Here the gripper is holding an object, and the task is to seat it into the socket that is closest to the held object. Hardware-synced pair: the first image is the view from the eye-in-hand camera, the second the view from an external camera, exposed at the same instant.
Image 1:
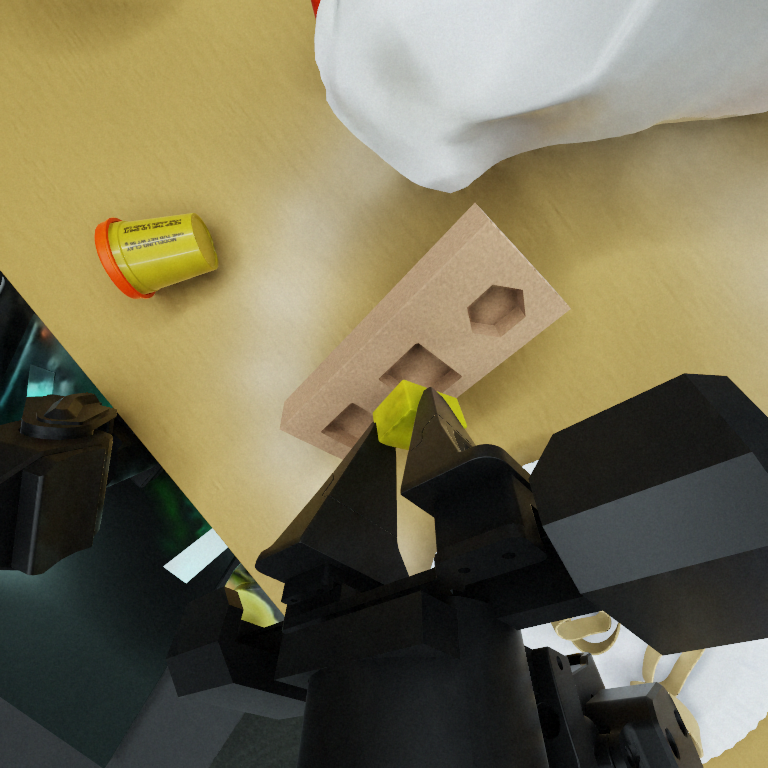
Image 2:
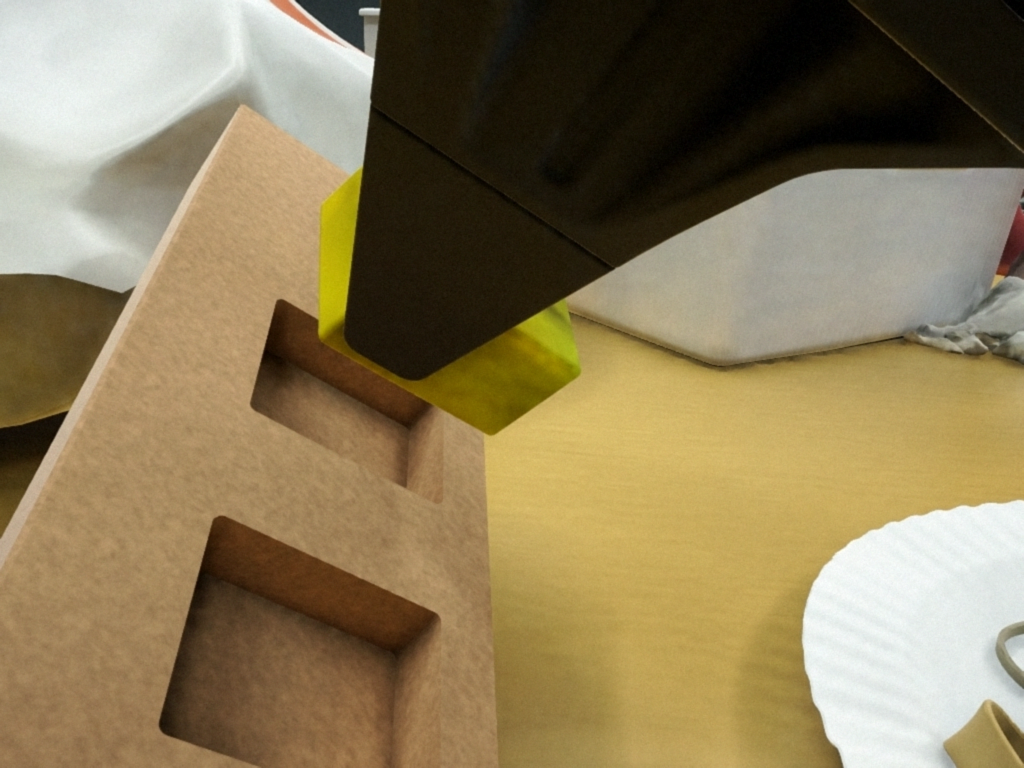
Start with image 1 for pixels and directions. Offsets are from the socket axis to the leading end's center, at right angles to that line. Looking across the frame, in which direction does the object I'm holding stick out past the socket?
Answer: To the left.
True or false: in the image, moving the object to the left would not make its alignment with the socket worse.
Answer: False
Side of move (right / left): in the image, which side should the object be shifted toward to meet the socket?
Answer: Right
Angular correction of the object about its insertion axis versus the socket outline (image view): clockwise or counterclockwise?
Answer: clockwise
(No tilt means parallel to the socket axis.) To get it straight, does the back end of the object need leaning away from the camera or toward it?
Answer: Toward the camera
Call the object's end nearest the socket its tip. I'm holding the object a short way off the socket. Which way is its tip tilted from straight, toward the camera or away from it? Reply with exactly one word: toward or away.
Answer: toward
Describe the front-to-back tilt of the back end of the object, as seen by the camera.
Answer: Leaning away from the camera
